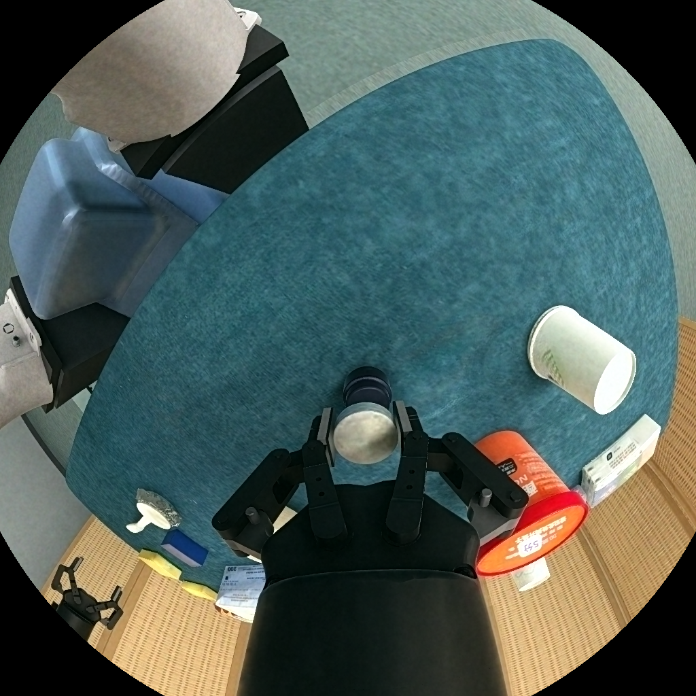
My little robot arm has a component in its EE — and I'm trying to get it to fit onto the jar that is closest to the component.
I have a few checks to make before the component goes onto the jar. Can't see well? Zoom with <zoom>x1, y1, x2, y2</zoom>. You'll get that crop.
<zoom>270, 350, 410, 490</zoom>
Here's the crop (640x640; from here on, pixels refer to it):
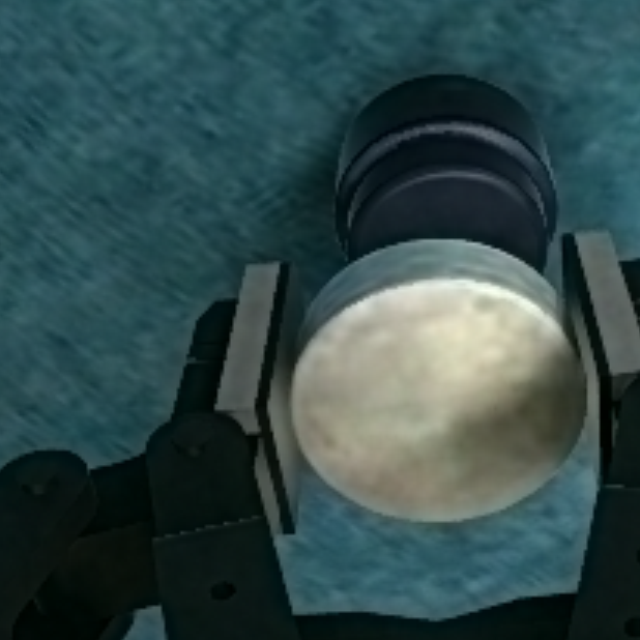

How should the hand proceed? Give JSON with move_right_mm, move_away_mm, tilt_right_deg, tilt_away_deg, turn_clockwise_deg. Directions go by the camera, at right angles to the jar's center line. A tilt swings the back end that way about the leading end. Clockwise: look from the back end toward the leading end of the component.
{"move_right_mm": 2.3, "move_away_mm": 5.6, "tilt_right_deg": 0, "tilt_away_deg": 5, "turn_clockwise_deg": 0}
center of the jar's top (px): (448, 256)
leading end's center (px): (436, 361)
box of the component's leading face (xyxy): [295, 236, 577, 471]
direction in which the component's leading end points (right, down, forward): [0.04, -0.27, 0.96]

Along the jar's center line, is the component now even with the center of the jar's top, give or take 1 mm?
no
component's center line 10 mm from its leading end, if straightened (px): (437, 406)
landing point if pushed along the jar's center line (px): (433, 229)
